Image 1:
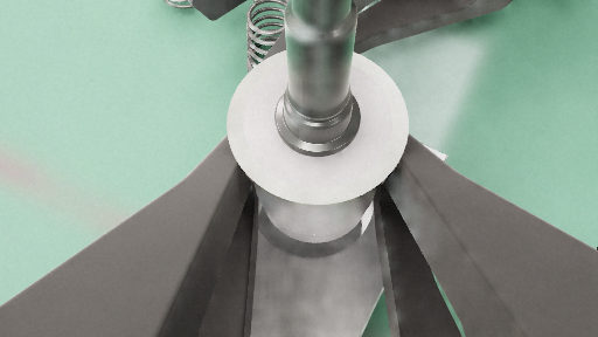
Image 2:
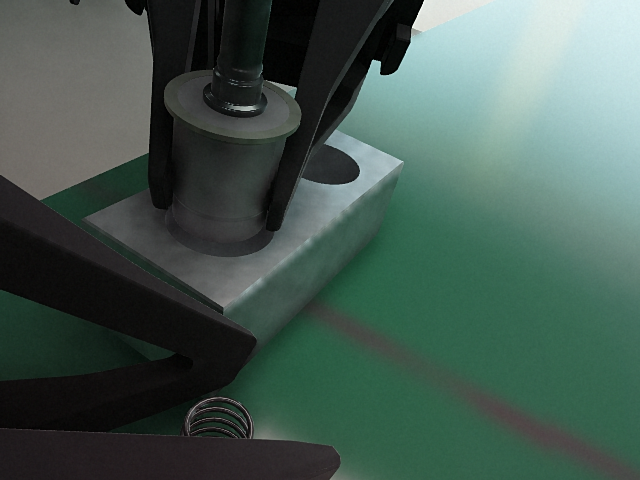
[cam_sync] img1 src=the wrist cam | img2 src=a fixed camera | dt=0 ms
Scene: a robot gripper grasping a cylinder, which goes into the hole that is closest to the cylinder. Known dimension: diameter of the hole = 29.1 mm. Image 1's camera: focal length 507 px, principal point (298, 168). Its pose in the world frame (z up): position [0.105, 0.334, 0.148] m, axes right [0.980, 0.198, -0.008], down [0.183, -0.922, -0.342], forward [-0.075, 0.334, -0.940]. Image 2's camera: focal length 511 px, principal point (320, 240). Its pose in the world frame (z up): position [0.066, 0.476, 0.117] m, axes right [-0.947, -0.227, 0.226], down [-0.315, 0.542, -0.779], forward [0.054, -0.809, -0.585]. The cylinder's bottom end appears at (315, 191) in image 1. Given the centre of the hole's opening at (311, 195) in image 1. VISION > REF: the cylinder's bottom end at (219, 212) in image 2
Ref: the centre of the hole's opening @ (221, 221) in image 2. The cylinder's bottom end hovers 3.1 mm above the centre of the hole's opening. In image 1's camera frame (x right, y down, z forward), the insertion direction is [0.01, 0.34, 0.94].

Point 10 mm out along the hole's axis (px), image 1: (312, 181)
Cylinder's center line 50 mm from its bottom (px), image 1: (319, 55)
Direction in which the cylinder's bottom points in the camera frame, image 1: [0.02, 0.41, 0.91]
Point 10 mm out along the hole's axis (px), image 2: (225, 191)
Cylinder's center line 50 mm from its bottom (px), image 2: (245, 23)
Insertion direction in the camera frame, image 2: [-0.23, 0.78, 0.59]
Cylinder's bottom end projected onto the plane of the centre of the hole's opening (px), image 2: (218, 221)
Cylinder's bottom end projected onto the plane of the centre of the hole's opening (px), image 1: (314, 195)

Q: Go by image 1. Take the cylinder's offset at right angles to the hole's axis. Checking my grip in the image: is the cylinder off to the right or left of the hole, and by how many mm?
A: Right, 0.7 mm

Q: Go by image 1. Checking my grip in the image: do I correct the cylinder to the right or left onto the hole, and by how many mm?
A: Left, 0.7 mm

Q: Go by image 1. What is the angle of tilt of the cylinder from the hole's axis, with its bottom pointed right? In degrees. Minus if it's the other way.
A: 1

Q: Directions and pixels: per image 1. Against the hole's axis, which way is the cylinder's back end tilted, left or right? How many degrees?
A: Left, 1°

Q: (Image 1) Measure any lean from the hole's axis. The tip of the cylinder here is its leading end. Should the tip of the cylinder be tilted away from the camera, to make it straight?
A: Yes
